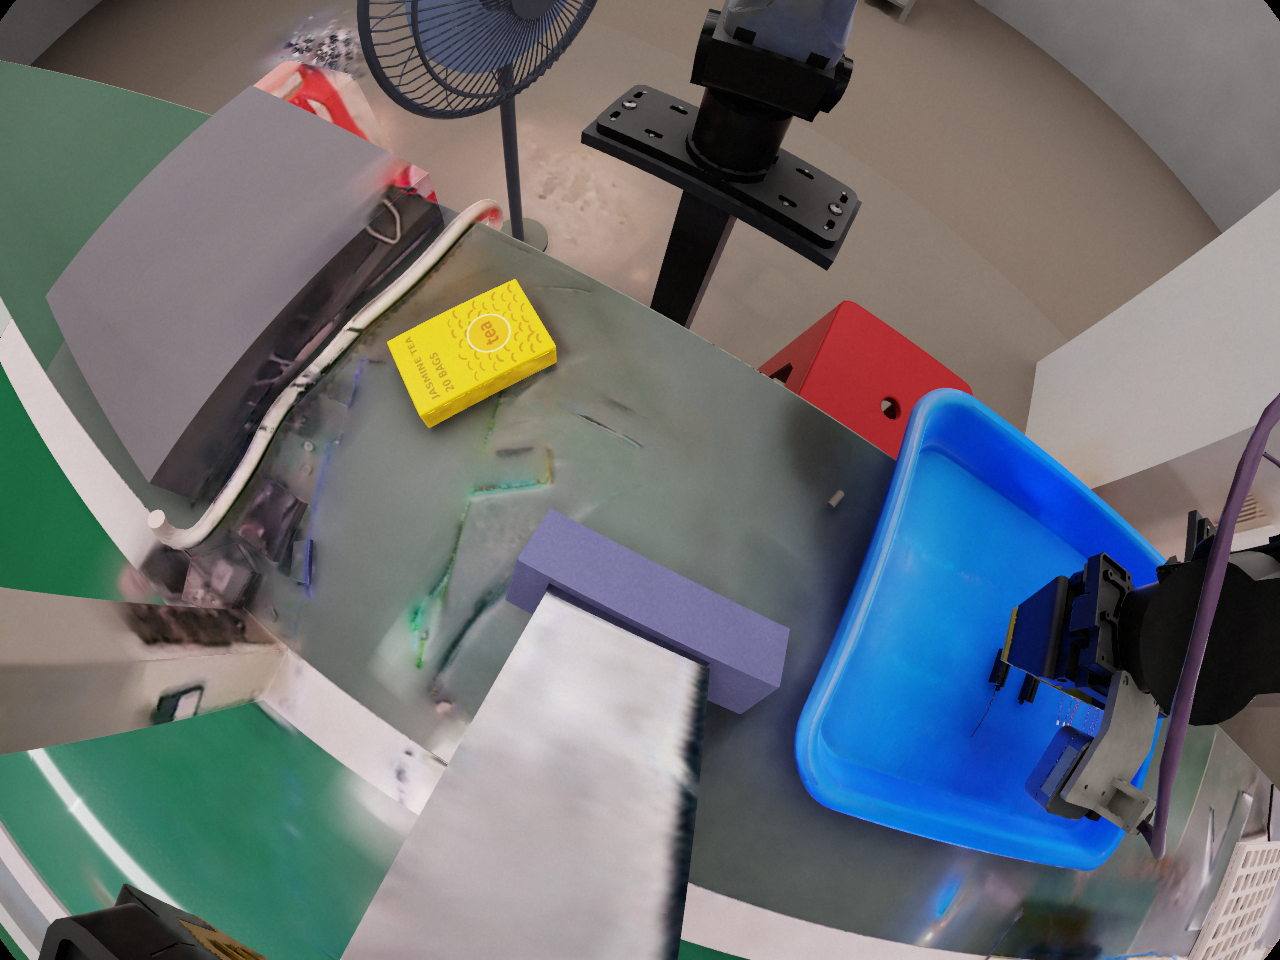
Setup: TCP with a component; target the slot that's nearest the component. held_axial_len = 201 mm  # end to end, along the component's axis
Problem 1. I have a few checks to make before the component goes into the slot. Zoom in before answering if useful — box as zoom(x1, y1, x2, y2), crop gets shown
zoom(250, 330, 880, 960)
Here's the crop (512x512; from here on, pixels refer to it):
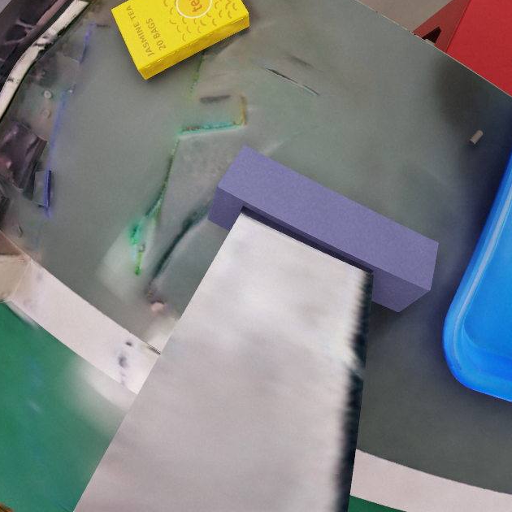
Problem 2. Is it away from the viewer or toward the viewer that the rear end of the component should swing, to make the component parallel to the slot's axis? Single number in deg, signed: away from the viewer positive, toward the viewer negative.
19
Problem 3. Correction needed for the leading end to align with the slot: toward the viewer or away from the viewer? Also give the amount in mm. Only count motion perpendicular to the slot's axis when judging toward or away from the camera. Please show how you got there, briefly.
Leading end at (306, 248), slot at (307, 241)
Gap along the axis ≈ 4.1 mm
Pushed straight in, it lands at (308, 242)
Its miss has a component of 0.1 px away from the viewer
Scale that way ≈ 1.02 px/mm
Offset = 0.1 / 1.02 = 0.1 mm
=> 0.1 mm toward
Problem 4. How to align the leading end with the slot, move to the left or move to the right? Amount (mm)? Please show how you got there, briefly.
Leading end at (306, 248), slot at (307, 241)
Gap along the axis ≈ 4.1 mm
Pushed straight in, it lands at (308, 242)
Its miss has a component of 1.8 px to the right
Scale that way ≈ 1.87 px/mm
Offset = 1.8 / 1.87 = 1.0 mm
=> 1.0 mm left
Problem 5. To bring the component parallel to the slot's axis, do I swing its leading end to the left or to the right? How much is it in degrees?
4° right
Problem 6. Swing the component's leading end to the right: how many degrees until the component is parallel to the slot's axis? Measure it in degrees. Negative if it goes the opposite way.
4
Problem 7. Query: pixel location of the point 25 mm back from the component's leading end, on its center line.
(297, 278)
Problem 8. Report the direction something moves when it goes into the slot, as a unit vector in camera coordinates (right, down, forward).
[0.31, -0.59, 0.74]
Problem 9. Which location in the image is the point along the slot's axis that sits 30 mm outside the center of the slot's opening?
(287, 287)
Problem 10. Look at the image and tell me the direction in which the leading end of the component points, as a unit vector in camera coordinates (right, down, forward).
[0.16, -0.35, 0.92]
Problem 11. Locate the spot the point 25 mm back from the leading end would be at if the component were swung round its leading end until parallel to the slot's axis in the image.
(290, 287)
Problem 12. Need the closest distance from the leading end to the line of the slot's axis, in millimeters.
0.9
